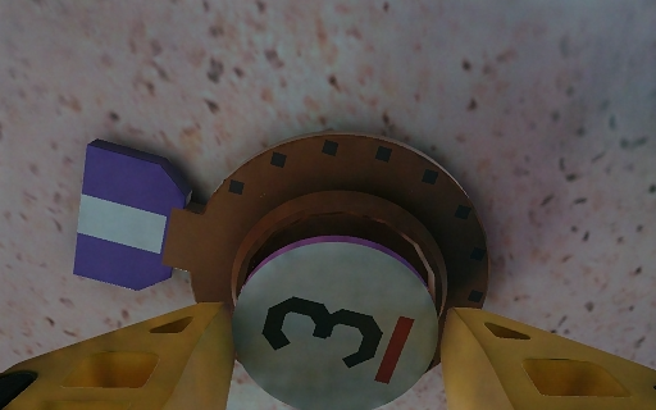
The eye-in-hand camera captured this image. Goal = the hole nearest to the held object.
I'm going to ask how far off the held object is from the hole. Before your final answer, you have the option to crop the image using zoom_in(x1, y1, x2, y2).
zoom_in(180, 20, 570, 410)
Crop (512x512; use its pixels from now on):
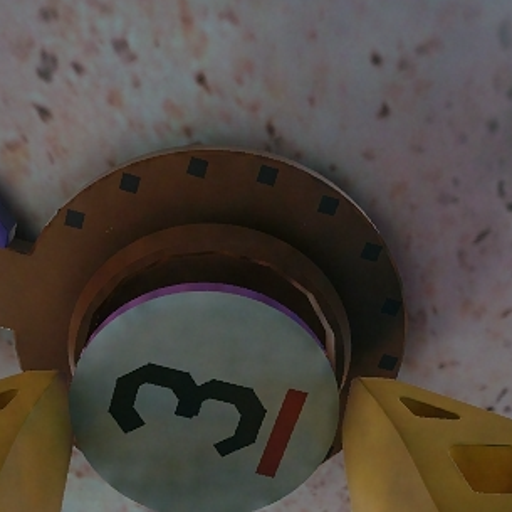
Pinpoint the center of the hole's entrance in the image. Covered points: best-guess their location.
(209, 366)
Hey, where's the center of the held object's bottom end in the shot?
(203, 400)
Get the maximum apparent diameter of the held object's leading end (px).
262 px
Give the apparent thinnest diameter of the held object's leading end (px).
221 px
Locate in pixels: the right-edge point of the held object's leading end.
(335, 402)
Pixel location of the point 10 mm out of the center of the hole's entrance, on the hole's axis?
(209, 402)
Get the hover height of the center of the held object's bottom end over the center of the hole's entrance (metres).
0.013 m
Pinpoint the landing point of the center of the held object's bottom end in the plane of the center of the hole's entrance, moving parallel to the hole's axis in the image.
(204, 355)
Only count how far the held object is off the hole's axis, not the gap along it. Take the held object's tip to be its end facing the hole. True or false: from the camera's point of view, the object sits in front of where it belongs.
True
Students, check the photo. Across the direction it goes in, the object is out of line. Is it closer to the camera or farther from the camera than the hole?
Closer
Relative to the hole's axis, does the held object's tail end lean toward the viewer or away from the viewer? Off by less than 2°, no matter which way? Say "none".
none
